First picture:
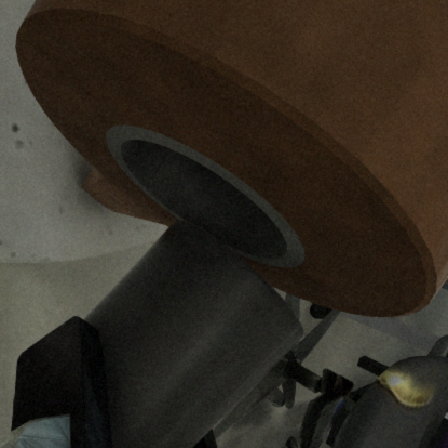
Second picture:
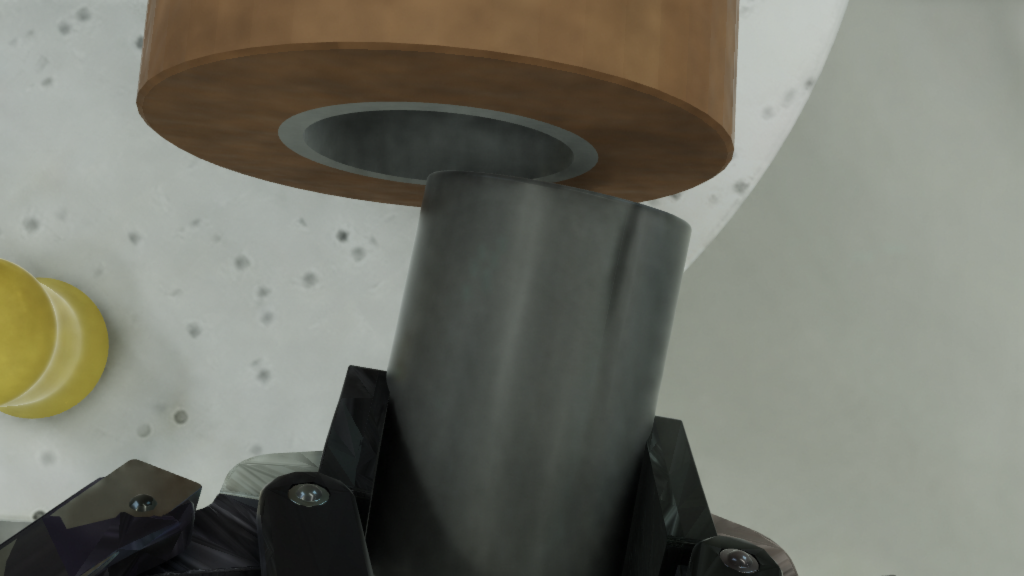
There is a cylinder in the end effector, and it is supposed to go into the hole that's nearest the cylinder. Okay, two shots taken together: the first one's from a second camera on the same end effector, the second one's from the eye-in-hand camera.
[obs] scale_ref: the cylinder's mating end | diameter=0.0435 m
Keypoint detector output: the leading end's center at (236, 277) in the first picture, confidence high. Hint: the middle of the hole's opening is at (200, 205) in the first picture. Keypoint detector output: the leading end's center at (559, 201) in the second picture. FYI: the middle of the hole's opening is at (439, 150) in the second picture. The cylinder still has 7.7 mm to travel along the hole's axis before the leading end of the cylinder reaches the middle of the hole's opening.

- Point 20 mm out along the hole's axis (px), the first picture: (152, 277)
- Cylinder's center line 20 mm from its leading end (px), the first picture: (183, 333)
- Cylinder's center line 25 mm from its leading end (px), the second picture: (529, 352)
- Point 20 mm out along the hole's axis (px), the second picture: (430, 270)
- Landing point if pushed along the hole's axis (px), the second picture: (562, 154)
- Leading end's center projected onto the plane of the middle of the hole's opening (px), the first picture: (253, 252)

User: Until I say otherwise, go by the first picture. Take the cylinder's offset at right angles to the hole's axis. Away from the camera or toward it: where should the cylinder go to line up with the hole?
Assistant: Toward it

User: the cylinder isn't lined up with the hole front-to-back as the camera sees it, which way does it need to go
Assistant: forward, toward the camera

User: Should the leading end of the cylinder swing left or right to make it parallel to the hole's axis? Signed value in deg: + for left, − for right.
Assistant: +10

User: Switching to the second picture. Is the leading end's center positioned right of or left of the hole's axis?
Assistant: Right
